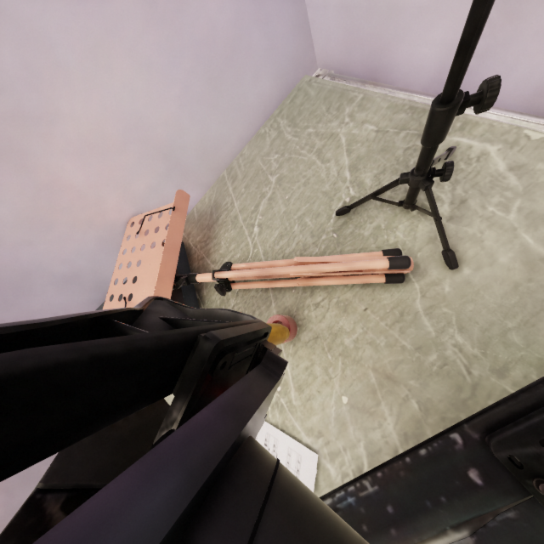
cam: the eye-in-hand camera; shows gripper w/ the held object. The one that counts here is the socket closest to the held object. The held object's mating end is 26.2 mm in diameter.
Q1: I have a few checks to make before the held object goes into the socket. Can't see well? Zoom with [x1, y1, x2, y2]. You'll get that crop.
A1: [230, 290, 330, 390]
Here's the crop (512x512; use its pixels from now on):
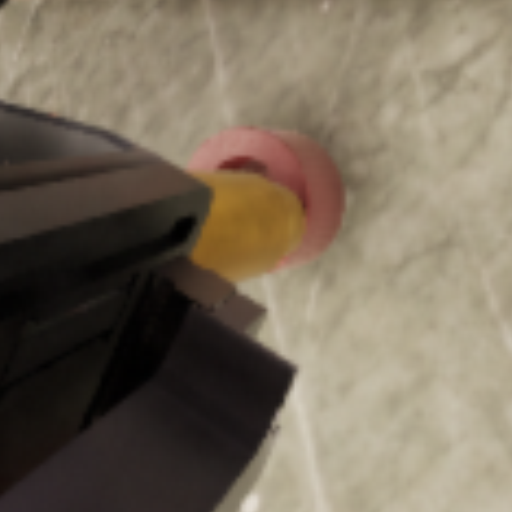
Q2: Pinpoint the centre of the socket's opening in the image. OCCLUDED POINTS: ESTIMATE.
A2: (241, 200)
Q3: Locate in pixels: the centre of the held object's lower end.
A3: (273, 220)
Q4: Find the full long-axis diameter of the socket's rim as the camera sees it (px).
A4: 89
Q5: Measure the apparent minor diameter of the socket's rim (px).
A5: 77
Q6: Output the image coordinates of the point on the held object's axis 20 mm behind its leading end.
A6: (245, 224)
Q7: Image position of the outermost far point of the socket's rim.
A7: (204, 204)
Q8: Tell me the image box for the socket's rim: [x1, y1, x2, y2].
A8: [204, 156, 281, 245]
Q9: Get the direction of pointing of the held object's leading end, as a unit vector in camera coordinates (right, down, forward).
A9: [0.47, 0.25, 0.85]
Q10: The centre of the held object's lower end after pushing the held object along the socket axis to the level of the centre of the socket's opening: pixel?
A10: (273, 220)
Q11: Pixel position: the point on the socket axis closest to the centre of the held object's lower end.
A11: (241, 200)
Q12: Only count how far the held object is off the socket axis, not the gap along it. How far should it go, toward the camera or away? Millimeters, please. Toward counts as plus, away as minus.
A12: -11 mm
